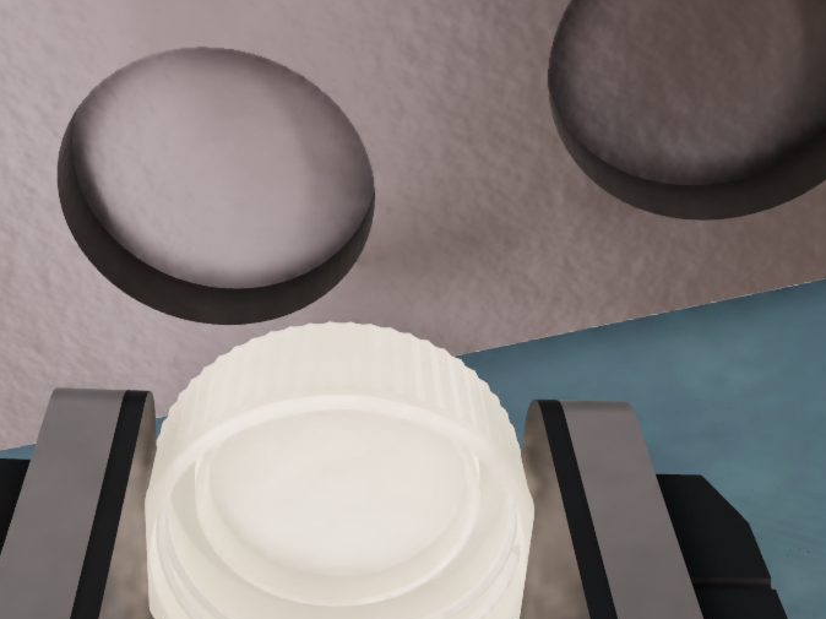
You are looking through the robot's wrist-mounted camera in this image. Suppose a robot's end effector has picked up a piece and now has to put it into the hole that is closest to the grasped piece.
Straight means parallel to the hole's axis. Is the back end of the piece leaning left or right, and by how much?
Right, 3°
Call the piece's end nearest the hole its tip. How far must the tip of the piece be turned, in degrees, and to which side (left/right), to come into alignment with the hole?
3 degrees, right
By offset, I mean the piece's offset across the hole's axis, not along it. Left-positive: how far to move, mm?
14.3 mm
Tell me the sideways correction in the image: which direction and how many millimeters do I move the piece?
Left, 14.3 mm
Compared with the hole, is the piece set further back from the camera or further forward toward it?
Further back
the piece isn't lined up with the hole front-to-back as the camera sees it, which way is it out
back, away from the camera
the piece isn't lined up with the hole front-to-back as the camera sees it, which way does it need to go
forward, toward the camera
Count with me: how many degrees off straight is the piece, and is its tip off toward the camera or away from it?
4 degrees, away from the camera.
